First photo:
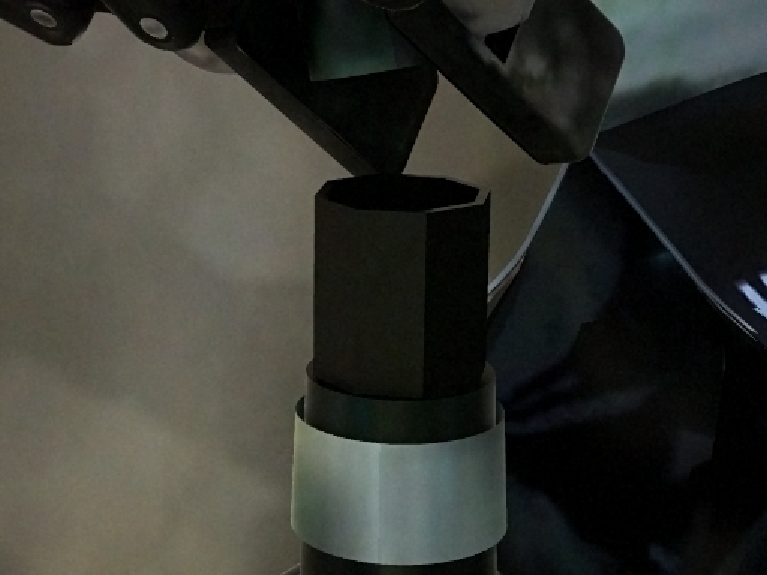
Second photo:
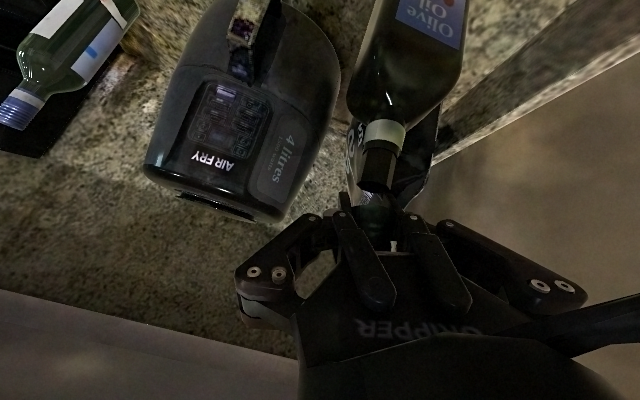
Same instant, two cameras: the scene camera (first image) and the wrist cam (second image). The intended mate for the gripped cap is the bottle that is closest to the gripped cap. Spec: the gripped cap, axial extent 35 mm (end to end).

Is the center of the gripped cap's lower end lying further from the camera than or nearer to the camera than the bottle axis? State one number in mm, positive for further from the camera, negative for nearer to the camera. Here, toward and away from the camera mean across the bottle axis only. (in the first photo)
+2.9
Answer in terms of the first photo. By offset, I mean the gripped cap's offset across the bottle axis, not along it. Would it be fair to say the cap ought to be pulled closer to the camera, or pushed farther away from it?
pulled
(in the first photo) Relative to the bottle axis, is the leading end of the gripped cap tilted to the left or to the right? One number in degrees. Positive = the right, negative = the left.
+11.4
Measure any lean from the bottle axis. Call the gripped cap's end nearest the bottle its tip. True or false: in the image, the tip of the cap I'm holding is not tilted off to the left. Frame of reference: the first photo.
True
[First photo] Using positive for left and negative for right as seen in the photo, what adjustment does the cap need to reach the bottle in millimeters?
+1.7 mm
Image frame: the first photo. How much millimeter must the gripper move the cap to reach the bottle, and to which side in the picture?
1.7 mm to the left
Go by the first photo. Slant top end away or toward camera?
toward
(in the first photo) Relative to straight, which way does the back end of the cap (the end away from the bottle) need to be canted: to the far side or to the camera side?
Camera side
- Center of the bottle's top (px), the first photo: [403, 192]
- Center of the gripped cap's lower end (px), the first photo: [418, 61]
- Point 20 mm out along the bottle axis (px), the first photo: [406, 50]
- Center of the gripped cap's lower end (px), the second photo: [367, 210]
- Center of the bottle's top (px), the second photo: [372, 187]
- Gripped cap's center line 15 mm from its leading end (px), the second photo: [368, 230]
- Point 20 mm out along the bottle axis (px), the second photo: [367, 212]
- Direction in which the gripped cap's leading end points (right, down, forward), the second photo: [0.05, -0.95, 0.32]
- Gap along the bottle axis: 18.1 mm
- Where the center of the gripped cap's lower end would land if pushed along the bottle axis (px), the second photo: [372, 188]
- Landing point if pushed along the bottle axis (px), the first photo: [416, 187]
